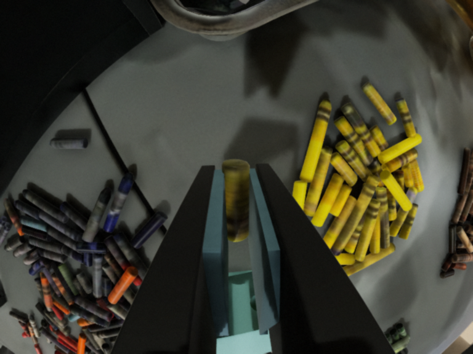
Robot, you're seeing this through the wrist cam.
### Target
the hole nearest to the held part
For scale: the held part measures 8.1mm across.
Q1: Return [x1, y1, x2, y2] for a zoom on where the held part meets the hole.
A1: [160, 160, 350, 350]
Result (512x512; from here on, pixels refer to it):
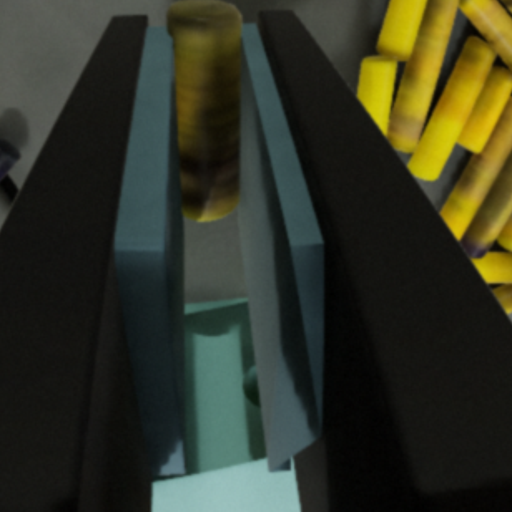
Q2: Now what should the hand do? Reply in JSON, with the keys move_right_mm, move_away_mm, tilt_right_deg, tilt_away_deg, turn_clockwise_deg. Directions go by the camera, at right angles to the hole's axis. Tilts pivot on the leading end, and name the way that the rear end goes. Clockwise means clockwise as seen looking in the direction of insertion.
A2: {"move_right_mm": 8.8, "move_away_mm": -7.3, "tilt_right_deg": -2, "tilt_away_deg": -1, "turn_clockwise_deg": 0}
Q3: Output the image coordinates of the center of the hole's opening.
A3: (274, 384)
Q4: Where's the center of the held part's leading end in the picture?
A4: (208, 209)
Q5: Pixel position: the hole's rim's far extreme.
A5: (273, 359)
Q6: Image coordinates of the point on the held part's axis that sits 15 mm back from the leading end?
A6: (206, 106)
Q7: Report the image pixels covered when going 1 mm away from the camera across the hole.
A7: 5.3
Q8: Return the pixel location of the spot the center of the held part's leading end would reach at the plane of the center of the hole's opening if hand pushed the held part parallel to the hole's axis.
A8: (216, 348)
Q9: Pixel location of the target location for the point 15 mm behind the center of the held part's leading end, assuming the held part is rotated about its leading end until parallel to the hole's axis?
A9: (202, 107)
